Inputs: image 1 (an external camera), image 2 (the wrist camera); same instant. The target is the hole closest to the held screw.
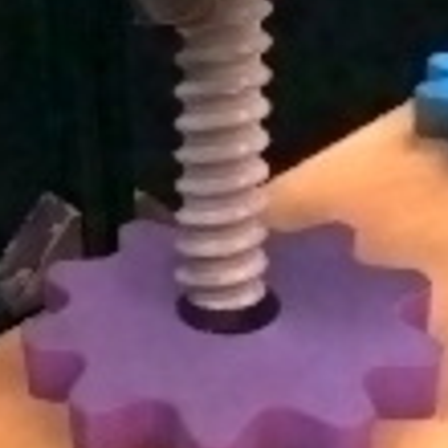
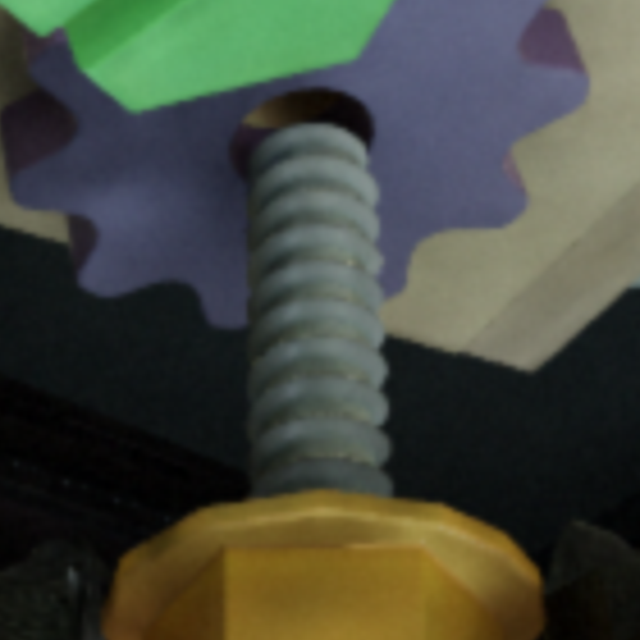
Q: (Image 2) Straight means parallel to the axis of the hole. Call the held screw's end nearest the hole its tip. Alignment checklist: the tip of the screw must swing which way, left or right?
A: left

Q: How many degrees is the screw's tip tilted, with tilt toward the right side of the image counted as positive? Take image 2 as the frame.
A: 10.4°

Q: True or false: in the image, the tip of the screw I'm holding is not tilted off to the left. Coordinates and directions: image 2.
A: True

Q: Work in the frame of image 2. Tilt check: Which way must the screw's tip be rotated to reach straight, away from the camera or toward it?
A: The tip must be rotated 3.1° toward the camera.

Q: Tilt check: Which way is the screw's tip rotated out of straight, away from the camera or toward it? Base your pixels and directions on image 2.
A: The tip is rotated 3.1° away from the camera.

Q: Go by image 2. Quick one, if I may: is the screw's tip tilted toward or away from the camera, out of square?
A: Away
